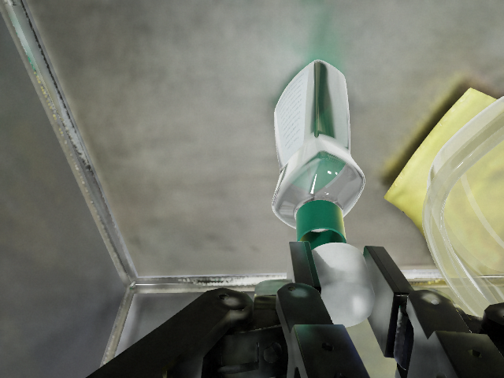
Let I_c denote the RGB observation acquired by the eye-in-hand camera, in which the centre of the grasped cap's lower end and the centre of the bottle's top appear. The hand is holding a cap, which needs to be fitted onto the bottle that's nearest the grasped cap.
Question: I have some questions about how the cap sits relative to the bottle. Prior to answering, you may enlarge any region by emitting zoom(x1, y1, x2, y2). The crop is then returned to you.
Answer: zoom(260, 140, 460, 340)
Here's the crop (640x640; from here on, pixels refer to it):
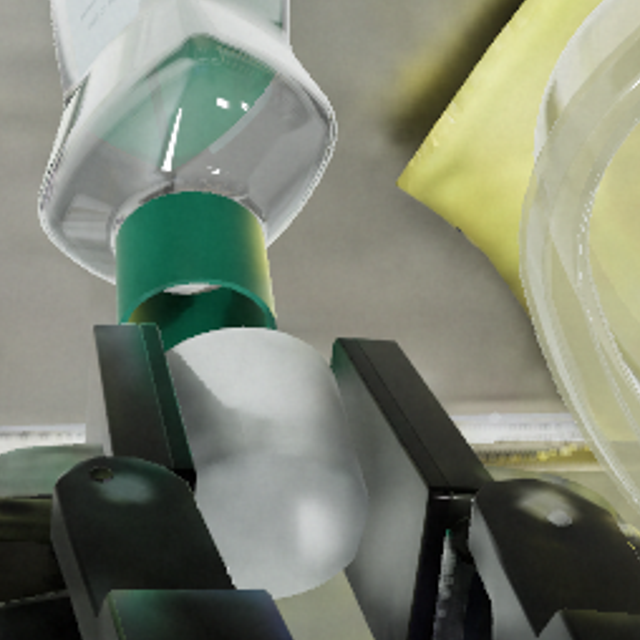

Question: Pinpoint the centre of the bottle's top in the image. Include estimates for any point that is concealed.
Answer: [196, 334]

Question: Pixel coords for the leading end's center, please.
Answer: [235, 403]

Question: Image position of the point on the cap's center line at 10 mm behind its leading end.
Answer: [248, 469]

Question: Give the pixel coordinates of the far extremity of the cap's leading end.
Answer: [241, 473]

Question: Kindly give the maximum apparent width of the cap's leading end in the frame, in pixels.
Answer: 205

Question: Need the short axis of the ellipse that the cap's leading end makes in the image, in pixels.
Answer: 146

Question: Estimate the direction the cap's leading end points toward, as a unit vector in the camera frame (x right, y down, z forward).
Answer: [0.00, -0.57, 0.82]

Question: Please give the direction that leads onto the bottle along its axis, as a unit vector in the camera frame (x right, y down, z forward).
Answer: [0.05, -0.65, 0.76]

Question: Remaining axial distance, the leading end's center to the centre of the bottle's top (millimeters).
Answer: 19.9 mm

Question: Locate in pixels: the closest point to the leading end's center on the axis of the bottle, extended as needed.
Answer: [207, 460]

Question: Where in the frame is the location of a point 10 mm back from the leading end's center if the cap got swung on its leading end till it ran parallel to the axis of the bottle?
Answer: [242, 475]

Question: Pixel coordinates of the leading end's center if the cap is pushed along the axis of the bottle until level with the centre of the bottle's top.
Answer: [221, 277]

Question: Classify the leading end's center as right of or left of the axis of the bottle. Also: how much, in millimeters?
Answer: 3.8 mm right

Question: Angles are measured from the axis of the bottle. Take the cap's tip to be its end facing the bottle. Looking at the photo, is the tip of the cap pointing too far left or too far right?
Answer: It's pointing too far left.

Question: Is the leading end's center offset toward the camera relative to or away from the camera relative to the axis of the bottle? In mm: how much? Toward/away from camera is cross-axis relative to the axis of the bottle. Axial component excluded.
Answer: 9.9 mm toward

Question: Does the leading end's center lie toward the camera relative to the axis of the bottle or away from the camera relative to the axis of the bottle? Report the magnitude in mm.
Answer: 9.9 mm toward

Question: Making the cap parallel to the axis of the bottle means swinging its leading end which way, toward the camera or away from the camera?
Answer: toward

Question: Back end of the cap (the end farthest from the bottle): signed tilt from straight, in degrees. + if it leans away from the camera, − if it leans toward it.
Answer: -5°
